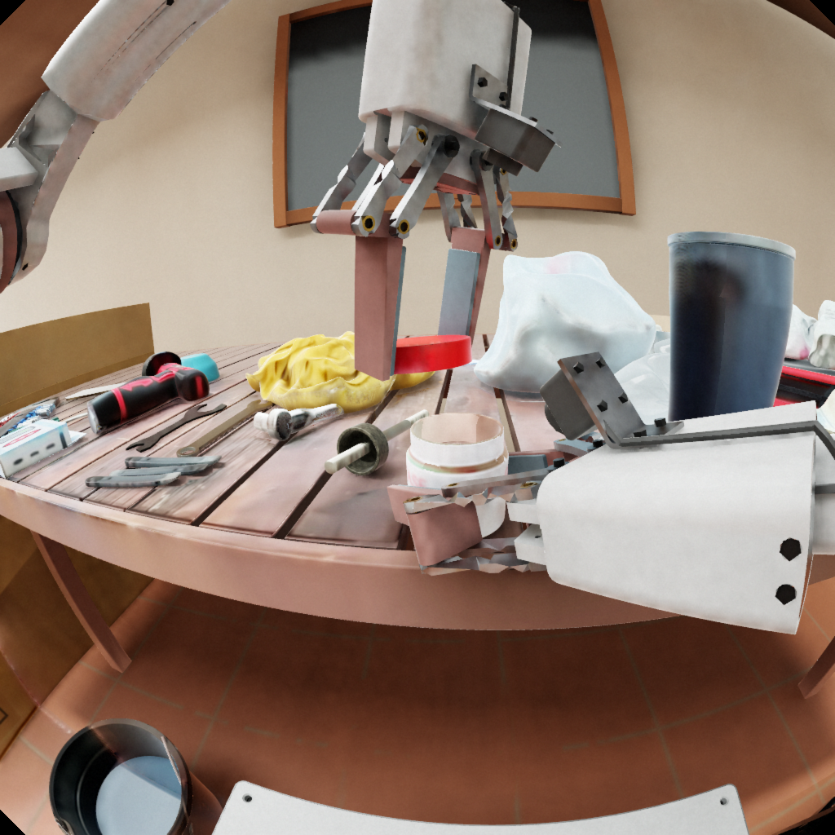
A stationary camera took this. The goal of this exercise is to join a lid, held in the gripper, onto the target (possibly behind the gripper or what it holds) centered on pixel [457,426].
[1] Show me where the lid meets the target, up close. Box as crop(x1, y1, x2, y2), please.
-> crop(280, 300, 530, 550)
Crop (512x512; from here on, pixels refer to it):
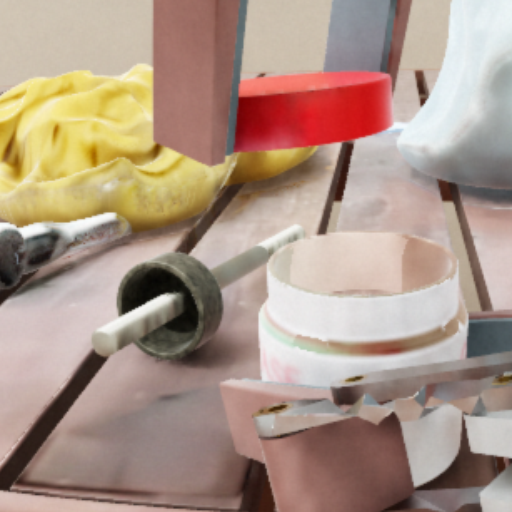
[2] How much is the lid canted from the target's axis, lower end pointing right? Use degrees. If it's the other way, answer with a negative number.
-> 3
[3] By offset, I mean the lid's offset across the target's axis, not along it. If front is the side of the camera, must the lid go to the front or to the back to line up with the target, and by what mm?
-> To the front, 3 mm.
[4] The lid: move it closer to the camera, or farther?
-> Closer
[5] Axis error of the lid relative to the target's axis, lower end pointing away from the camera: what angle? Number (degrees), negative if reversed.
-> -3
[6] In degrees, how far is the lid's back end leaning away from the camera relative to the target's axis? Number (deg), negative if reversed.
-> 3
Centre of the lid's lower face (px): (285, 131)
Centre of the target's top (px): (362, 260)
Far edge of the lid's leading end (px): (289, 117)
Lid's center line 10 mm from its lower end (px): (281, 93)
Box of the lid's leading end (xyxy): [176, 115, 394, 152]
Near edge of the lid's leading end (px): (280, 150)
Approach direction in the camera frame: [0.05, 0.95, 0.32]
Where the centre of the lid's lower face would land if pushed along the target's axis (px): (291, 258)
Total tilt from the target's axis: 4°
